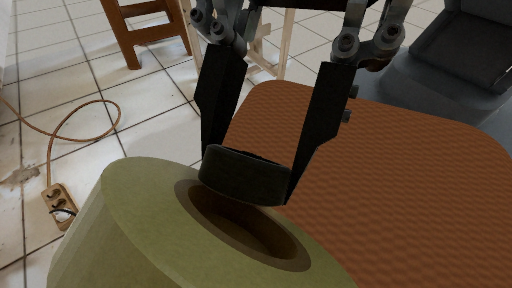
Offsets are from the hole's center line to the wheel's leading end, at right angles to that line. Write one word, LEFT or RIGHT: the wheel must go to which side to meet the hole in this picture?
RIGHT
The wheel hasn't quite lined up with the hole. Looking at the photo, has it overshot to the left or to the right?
It has overshot to the left.
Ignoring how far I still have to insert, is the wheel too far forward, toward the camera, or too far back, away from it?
It's too far back.
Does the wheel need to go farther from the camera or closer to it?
Closer to the camera, by 17.1 mm.
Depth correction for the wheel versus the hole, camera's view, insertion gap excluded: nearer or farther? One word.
nearer
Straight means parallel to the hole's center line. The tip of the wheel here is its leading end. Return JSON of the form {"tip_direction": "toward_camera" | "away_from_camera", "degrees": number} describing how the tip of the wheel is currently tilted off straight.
{"tip_direction": "away_from_camera", "degrees": 3}
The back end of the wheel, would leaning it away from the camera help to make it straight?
Yes
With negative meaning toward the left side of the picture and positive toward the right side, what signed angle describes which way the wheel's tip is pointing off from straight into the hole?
+11°
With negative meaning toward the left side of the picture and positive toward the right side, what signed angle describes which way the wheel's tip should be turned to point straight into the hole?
-11°
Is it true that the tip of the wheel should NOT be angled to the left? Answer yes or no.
no
